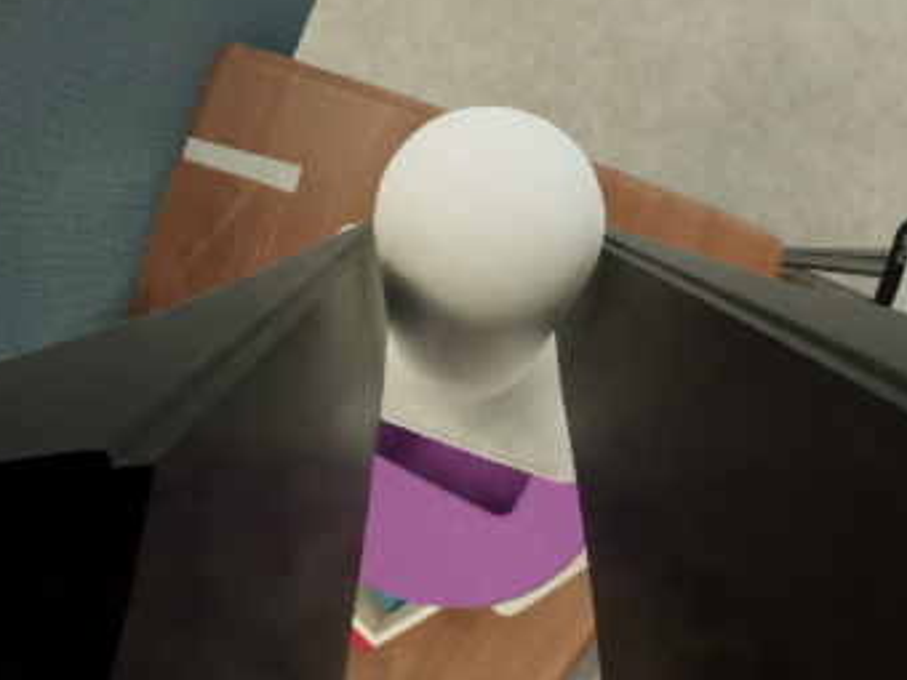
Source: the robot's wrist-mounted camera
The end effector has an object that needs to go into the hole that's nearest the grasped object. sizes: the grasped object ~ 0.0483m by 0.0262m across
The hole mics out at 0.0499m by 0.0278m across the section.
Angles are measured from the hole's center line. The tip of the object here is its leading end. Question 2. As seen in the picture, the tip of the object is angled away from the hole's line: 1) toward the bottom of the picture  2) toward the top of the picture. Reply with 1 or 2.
2

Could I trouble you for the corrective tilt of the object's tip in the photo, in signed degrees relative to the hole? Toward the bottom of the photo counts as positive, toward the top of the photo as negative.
+8°

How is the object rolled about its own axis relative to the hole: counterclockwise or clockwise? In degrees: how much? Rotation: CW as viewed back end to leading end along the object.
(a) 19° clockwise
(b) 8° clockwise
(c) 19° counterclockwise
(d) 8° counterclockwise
d

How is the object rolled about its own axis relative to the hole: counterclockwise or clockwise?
counterclockwise

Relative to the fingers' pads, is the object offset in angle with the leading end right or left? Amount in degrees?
2° left

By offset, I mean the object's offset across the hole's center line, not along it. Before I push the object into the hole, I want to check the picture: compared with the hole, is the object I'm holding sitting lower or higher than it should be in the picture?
lower

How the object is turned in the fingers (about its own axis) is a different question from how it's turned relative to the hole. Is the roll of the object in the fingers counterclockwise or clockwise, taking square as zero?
clockwise

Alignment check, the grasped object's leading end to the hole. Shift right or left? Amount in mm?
13.2 mm left

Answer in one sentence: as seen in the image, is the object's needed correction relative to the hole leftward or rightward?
Its needed correction is leftward.

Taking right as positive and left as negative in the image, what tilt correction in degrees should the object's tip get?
11°

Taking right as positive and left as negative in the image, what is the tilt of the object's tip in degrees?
-11°
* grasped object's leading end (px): (457, 357)
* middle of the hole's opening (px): (454, 443)
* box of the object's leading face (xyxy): [276, 232, 628, 490]
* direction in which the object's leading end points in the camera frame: [0.04, 0.50, 0.87]

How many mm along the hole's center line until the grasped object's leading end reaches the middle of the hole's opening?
Can't tell exactly at this size: probably 90 to 111 mm. A closer look would settle it.
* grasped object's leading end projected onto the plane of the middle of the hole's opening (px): (501, 483)
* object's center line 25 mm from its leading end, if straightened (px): (428, 274)
